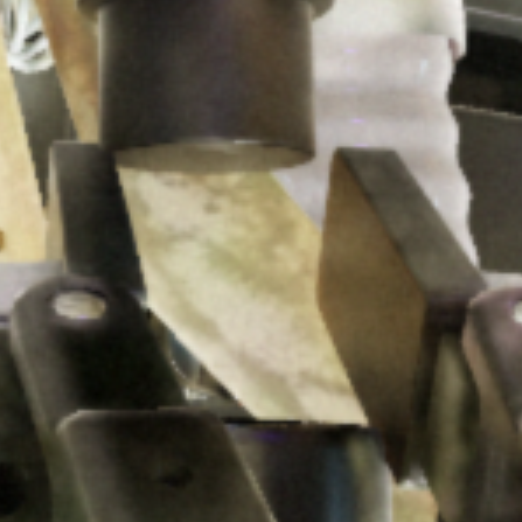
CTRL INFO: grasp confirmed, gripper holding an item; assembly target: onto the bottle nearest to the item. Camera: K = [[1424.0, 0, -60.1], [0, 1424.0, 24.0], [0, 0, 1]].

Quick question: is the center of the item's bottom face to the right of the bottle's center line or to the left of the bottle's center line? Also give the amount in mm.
right, 3 mm
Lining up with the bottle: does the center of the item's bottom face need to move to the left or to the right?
left
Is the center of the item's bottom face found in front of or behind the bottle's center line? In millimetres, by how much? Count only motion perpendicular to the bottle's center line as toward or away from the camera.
Can't tell exactly from this view: somewhere between 12 mm in front and 0 mm. I'd look again from closer, or from another side.
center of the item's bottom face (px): (239, 420)
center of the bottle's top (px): (206, 159)
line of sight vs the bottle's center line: 81 degrees
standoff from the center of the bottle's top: 29 mm
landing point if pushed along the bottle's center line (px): (233, 153)
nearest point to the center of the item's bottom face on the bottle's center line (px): (211, 419)
